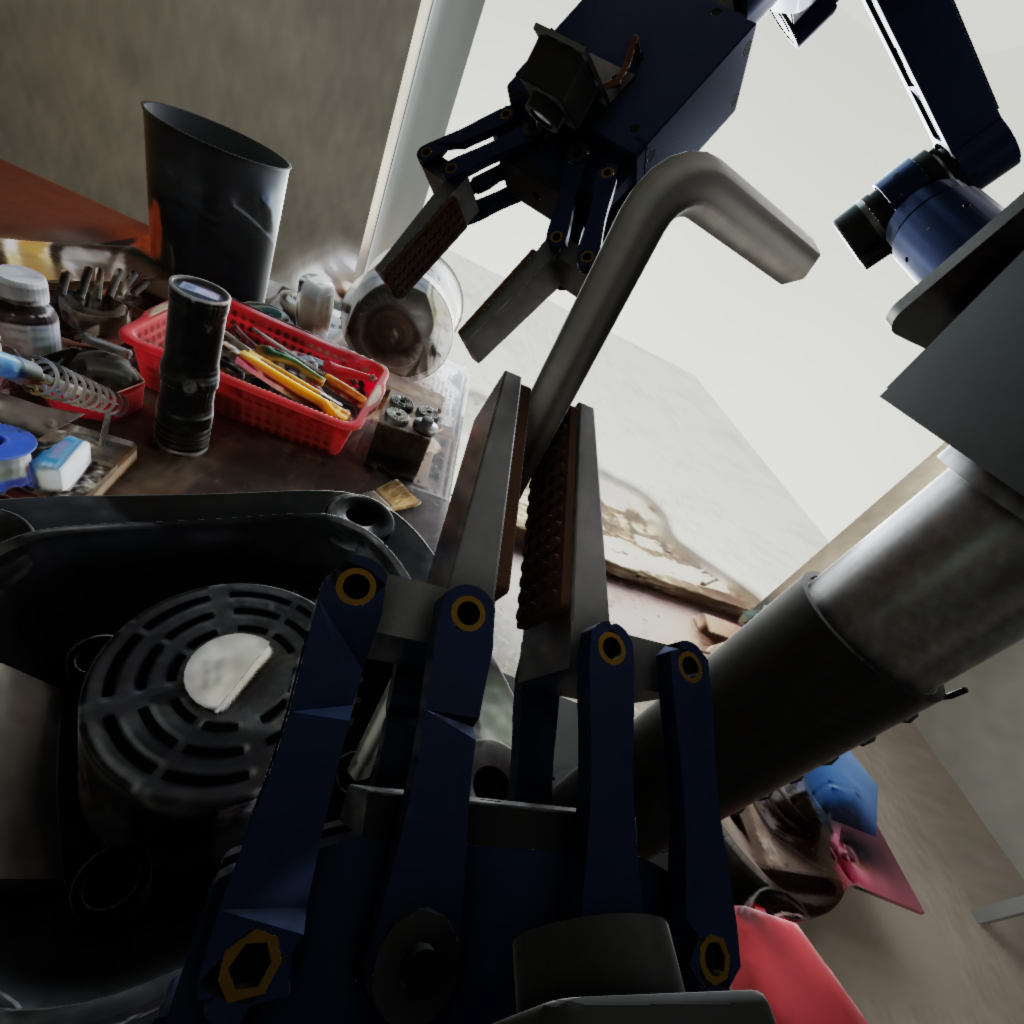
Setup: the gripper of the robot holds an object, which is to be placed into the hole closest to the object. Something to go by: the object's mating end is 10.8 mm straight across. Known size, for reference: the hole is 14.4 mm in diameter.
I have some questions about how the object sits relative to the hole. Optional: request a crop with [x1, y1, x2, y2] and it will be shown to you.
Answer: [320, 700, 430, 810]
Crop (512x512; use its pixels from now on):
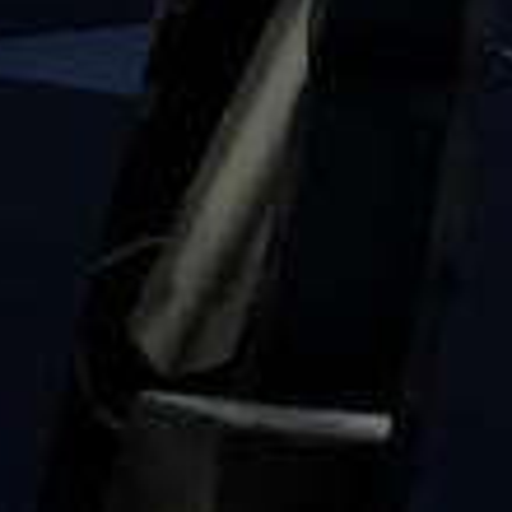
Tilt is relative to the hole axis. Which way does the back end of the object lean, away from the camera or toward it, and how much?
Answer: Away from the camera, 5 degrees.
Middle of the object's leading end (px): (177, 337)
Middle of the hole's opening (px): (167, 346)
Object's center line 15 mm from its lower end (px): (222, 250)
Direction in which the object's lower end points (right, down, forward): [-0.42, 0.77, 0.48]
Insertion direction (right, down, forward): [-0.42, 0.72, 0.55]
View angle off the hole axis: 24°
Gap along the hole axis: 2.9 mm
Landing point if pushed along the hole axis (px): (169, 350)
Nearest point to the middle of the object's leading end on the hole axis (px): (175, 333)
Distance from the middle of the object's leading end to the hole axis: 0.4 mm
